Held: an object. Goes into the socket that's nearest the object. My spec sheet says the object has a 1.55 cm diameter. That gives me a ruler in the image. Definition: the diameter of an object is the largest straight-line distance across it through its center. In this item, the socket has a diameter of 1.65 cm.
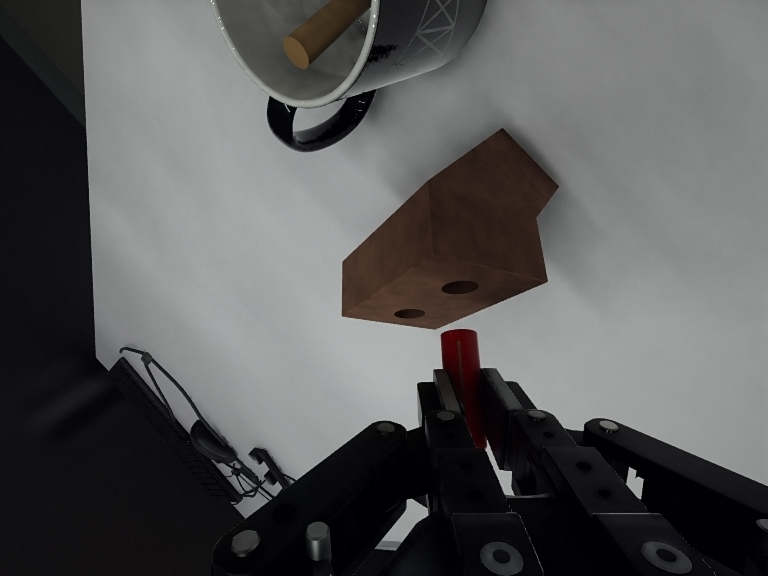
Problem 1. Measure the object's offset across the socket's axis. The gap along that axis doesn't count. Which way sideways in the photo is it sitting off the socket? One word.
left

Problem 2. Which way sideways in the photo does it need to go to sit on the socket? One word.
right

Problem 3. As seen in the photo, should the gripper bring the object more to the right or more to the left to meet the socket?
It should bring it more to the right.

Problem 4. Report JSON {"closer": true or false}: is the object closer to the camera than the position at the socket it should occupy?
{"closer": true}
